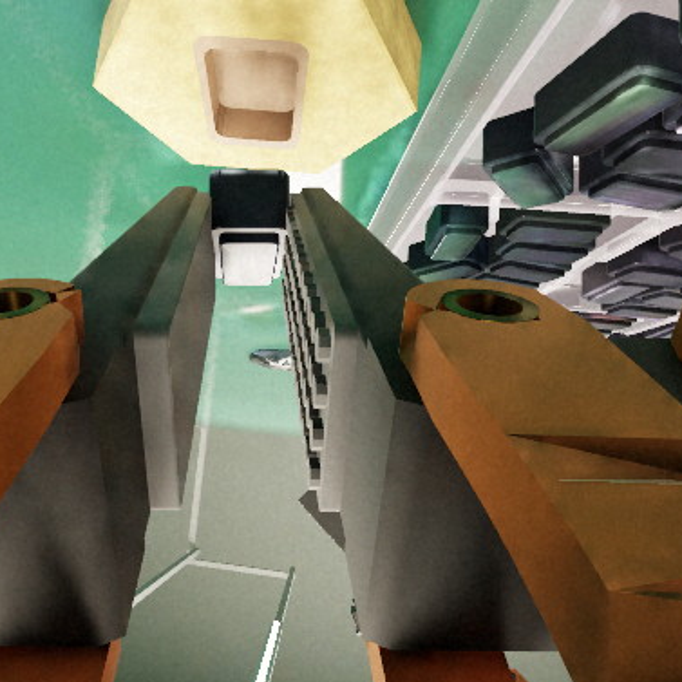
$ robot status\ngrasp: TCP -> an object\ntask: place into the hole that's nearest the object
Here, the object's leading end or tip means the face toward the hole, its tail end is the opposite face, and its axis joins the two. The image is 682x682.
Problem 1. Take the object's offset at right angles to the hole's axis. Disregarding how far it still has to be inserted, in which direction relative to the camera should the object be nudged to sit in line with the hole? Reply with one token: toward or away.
away
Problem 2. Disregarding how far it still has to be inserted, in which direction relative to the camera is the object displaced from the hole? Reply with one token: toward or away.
toward
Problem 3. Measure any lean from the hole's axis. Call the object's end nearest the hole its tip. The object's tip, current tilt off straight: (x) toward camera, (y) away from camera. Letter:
y
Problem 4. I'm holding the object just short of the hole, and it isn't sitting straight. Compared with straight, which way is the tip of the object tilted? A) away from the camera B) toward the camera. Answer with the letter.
A
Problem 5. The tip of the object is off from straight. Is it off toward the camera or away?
away
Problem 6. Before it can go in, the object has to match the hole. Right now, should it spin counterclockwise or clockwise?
counterclockwise
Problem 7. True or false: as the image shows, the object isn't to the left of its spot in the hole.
True
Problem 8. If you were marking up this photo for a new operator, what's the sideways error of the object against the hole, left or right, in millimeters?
Right, 1.5 mm
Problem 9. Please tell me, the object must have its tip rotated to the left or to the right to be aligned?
To the right.
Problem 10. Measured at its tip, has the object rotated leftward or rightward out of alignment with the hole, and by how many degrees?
Leftward, 6°
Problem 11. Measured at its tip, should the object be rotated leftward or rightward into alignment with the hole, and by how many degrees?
Rightward, 6°
